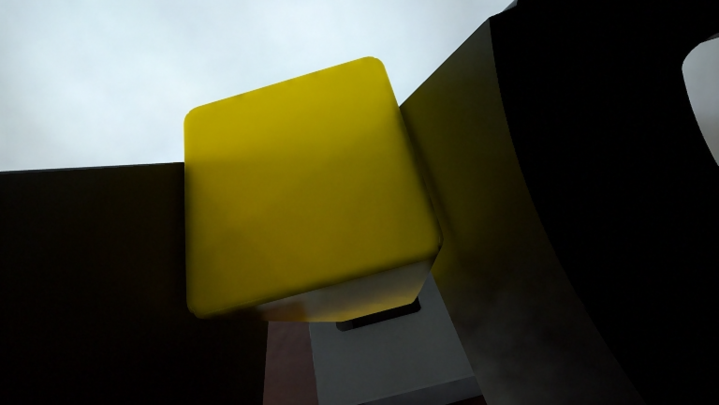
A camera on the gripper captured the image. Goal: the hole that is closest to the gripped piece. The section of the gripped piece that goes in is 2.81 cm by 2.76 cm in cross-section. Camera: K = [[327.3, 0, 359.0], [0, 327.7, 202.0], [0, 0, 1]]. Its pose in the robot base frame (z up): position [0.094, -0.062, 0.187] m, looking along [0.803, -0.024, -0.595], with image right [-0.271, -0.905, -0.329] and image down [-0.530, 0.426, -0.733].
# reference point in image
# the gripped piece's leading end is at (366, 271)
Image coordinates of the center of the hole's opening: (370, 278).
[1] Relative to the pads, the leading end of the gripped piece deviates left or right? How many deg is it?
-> 0°
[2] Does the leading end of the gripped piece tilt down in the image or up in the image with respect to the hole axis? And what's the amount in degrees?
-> Up, 8°
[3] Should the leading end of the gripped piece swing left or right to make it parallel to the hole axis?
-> Right
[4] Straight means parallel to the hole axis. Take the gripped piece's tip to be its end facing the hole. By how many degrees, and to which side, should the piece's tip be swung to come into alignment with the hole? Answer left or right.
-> 4 degrees, right
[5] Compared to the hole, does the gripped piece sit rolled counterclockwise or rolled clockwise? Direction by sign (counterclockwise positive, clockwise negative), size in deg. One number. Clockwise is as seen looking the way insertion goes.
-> 0
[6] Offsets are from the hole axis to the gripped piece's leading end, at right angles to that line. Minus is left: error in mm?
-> 1.2 mm
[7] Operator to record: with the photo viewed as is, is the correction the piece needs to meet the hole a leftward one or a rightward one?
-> Leftward
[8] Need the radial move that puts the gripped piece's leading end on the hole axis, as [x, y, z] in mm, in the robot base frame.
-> [2.0, 0.4, 0.8]
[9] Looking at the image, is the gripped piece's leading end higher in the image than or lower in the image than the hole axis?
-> Lower
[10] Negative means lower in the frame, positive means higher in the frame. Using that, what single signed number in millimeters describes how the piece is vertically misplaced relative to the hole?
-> -1.8 mm
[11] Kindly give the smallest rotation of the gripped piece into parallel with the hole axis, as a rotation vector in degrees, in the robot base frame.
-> [-1, 9, 0]
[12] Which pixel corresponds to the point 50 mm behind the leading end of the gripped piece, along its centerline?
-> (341, 232)
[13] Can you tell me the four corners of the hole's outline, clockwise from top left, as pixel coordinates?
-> (323, 250), (399, 228), (424, 310), (337, 333)
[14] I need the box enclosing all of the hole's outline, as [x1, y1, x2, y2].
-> [323, 228, 424, 333]
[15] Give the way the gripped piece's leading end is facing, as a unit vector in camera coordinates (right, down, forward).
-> [0.12, 0.35, 0.93]
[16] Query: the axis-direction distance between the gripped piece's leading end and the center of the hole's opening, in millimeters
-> 14.4 mm
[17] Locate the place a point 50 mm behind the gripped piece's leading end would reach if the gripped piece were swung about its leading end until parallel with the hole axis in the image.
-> (324, 205)
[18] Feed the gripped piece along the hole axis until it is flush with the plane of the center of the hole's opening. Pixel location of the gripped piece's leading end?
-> (373, 282)
